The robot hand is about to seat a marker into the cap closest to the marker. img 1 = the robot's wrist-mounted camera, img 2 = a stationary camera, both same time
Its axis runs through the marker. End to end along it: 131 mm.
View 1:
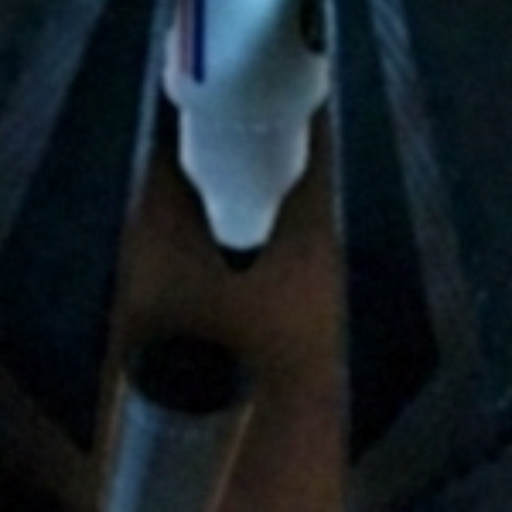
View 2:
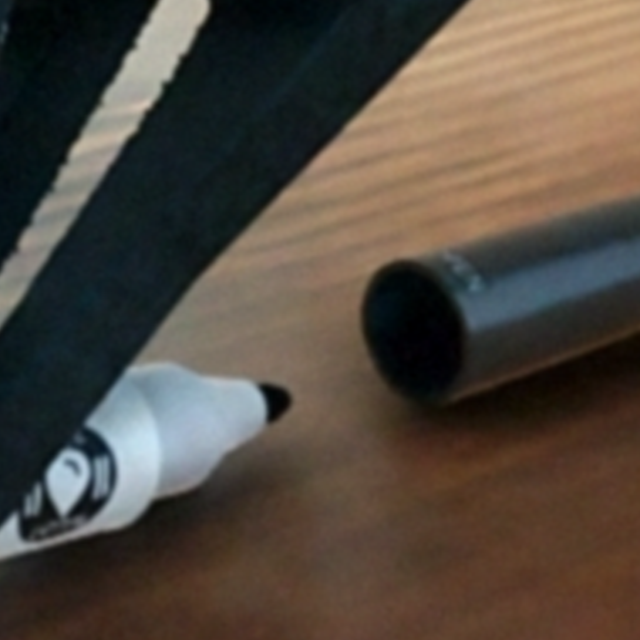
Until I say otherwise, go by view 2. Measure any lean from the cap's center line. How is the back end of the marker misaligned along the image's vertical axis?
Tilted up

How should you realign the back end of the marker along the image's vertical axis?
Tilt it down

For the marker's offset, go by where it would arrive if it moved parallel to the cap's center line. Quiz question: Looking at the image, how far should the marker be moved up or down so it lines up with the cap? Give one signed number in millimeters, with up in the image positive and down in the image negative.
+2.2 mm

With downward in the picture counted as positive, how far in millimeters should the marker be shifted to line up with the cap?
-2.2 mm

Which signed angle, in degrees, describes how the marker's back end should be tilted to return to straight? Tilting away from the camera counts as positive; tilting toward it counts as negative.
+10°

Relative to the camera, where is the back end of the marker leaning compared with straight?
Toward the camera

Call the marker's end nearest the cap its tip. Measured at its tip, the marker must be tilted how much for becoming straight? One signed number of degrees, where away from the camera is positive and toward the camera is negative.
-10°

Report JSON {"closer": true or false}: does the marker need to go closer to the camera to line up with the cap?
{"closer": true}

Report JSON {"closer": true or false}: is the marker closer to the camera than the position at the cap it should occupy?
{"closer": false}
